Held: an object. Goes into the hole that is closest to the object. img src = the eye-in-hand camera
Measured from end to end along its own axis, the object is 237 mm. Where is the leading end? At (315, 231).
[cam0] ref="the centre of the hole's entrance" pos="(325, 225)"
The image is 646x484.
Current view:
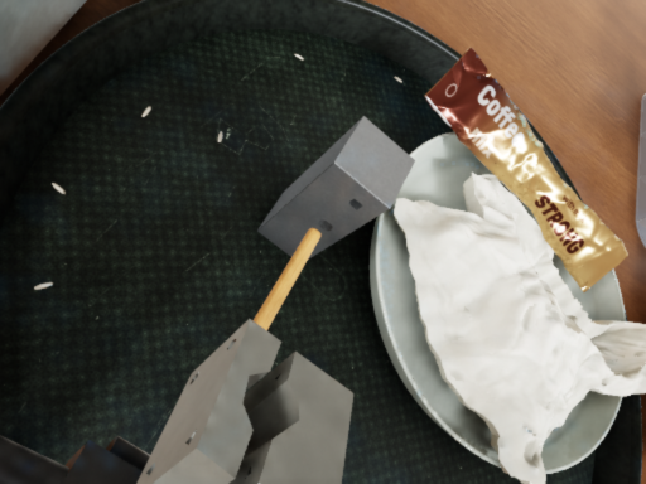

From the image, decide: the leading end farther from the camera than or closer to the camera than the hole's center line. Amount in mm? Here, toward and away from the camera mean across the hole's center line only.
Closer, 7.1 mm

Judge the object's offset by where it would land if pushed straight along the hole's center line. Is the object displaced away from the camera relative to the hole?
No

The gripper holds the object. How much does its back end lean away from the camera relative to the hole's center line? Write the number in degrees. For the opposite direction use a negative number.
0

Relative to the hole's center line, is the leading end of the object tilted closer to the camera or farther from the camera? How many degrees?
0 degrees

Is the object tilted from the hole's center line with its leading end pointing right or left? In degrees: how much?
Left, 1 degree

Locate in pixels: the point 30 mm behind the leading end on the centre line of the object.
(278, 293)

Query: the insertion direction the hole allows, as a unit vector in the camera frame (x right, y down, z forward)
[0.44, -0.74, 0.51]

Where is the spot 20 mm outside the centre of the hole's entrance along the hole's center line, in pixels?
(302, 263)

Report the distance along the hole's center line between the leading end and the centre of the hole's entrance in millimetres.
9.1 mm

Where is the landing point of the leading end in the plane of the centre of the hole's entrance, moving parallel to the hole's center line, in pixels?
(326, 214)

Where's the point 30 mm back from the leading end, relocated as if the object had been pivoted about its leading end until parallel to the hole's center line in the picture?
(278, 293)
